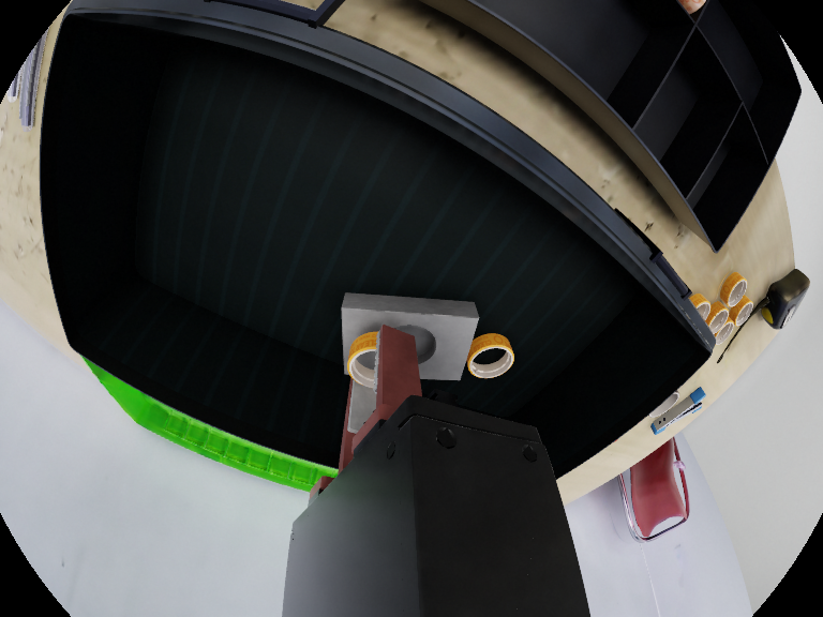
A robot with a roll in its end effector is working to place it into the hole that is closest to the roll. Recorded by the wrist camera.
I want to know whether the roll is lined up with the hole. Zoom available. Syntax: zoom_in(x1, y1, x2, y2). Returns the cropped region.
zoom_in(290, 250, 500, 460)
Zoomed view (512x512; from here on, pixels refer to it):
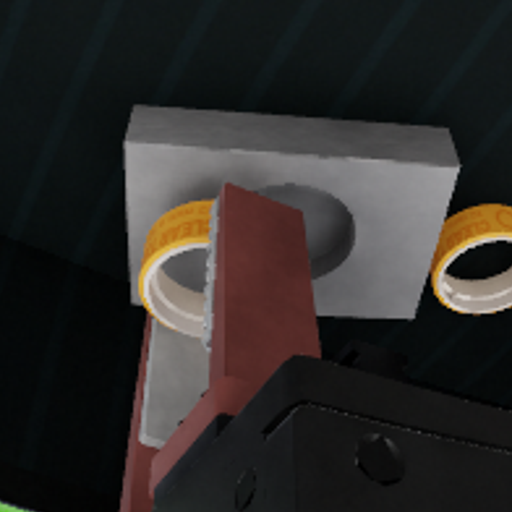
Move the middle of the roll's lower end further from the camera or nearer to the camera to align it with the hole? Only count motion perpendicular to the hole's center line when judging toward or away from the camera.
Further
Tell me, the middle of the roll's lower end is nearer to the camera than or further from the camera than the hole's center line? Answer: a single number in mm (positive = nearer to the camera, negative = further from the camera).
9
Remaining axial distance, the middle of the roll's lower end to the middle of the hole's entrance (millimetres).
16 mm
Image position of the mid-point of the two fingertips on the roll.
(220, 267)
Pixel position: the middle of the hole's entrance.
(288, 236)
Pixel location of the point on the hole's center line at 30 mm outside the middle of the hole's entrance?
(290, 323)
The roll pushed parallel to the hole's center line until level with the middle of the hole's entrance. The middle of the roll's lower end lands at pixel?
(219, 209)
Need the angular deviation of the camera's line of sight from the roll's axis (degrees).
44
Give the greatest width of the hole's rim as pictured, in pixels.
136
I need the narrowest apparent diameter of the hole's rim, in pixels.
99
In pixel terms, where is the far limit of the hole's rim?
(285, 283)
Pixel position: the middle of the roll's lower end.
(216, 253)
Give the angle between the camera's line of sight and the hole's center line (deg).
43
